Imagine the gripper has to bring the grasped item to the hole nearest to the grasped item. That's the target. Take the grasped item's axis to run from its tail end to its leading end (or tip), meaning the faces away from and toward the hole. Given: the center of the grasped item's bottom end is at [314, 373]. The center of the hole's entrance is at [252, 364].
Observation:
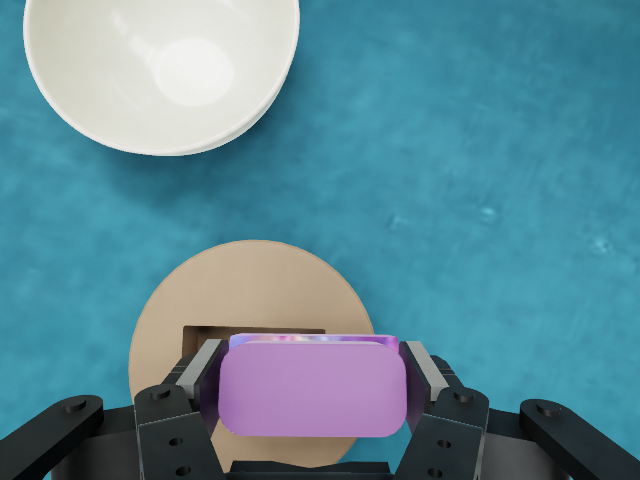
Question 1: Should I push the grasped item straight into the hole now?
Not yet. Swing the grasped item's tail end 5° toward the bottom of the picture, pivoting on its leading end. Move the grasped item 27.1 mm left and 0.8 mm toward the top of the picture. Then push it straight in.
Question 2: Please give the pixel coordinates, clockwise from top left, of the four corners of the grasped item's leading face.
[238, 333], [390, 334], [392, 415], [235, 414]
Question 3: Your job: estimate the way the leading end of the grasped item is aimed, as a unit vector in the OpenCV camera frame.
[0.00, 0.19, 0.98]
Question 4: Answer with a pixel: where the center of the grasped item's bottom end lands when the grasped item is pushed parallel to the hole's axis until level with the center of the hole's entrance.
[314, 366]
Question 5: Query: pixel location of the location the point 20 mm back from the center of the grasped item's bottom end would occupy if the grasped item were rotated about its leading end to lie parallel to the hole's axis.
[312, 386]
